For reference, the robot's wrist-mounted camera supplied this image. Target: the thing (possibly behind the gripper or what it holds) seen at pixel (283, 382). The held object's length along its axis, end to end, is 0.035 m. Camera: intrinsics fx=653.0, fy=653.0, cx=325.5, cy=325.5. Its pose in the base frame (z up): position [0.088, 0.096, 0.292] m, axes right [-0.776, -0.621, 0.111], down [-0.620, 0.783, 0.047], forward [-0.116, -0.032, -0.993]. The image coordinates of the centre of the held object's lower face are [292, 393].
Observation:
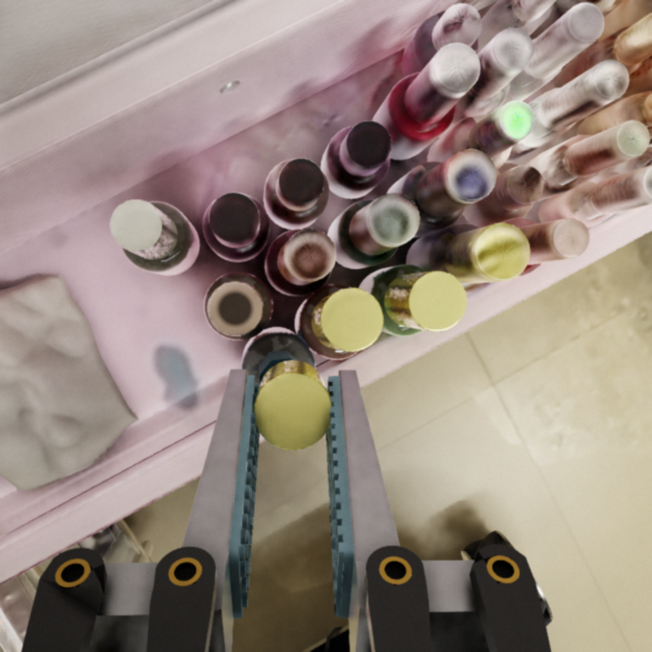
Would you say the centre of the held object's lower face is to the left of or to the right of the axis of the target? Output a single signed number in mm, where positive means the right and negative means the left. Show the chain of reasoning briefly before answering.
Leading end at [292, 393], target at [283, 382]
Gap along the axis ≈ 8.2 mm
Pushed straight on, it lands at [291, 389]
Its miss has a component of 7.4 px to the right
Scale that way ≈ 3.07 px/mm
Offset = 7.4 / 3.07 = 2.4 mm
Final answer: 2.4

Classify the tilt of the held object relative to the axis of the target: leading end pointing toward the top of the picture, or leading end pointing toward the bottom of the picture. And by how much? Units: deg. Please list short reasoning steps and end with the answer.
Leading end at [292, 393]
30 mm back along its center line: [293, 408]
If it were straight, that would be at [299, 410]
The difference has a component of 1.5 px toward the top of the picture
At about 3.7 px/mm, that's 1.5 / 3.7 = 0.4 mm
Its tail end leans asin(0.4 / 30) = 1° that way, so its leading end points toward the bottom of the picture
Final answer: Down, 1°

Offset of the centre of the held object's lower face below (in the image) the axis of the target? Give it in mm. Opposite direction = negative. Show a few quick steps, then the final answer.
Leading end at [292, 393], target at [283, 382]
Gap along the axis ≈ 8.2 mm
Pushed straight on, it lands at [291, 389]
Its miss has a component of 7.0 px toward the bottom of the picture
Scale that way ≈ 3.05 px/mm
Offset = 7.0 / 3.05 = 2.3 mm
Final answer: 2.3

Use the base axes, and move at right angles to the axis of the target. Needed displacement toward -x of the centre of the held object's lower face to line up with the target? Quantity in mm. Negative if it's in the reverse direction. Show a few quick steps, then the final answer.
Move to the right ≈ -2.4 mm, along [-0.78, -0.62, 0.00]
Move toward the bottom of the picture ≈ -2.3 mm, along [-0.62, 0.78, 0.00]
x: -2.4 × -0.78 + -2.3 × -0.62 = 3.3 mm
Final answer: -3.3

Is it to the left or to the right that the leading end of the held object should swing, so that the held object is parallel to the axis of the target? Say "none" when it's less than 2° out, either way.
Left

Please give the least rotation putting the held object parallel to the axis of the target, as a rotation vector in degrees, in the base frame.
[1, -3, 0]

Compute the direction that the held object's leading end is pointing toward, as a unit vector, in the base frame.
[-0.05, -0.02, -1.00]

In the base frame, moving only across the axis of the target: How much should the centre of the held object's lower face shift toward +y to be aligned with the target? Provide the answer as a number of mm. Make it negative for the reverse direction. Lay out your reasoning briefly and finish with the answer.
Move to the right ≈ -2.4 mm, along [-0.78, -0.62, 0.00]
Move toward the bottom of the picture ≈ -2.3 mm, along [-0.62, 0.78, 0.00]
y: -2.4 × -0.62 + -2.3 × 0.78 = -0.3 mm
Final answer: -0.3
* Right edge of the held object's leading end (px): [325, 393]
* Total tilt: 3°
